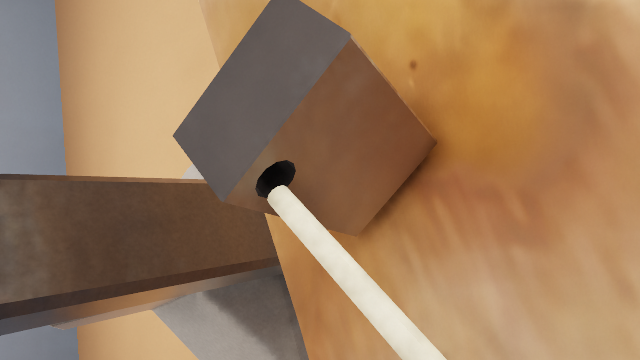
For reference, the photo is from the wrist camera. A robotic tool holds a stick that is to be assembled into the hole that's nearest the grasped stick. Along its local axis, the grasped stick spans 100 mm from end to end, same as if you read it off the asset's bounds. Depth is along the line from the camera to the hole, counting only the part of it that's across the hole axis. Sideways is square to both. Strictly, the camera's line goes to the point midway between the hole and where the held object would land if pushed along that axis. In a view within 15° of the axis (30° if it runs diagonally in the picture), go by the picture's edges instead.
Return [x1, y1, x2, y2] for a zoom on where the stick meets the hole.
[220, 90, 420, 290]
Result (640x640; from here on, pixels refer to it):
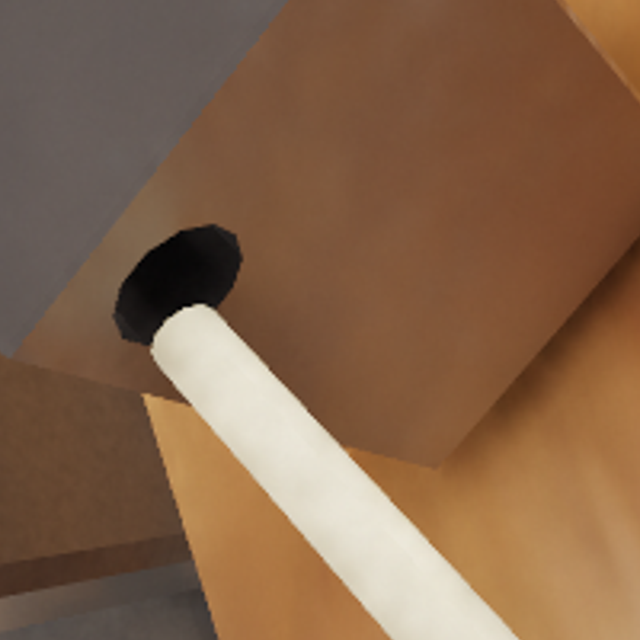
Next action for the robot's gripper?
Shift the stick 2 mm right and 2 mm closer to the camera. Then slide it straight in.
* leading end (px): (184, 335)
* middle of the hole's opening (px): (179, 286)
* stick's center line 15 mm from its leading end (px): (331, 500)
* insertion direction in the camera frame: [-0.60, -0.61, 0.52]
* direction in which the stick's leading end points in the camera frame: [-0.60, -0.59, 0.54]
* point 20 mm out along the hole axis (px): (384, 515)
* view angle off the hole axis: 54°
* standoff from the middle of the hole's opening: 1 mm
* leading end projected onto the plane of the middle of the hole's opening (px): (172, 322)
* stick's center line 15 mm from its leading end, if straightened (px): (330, 503)
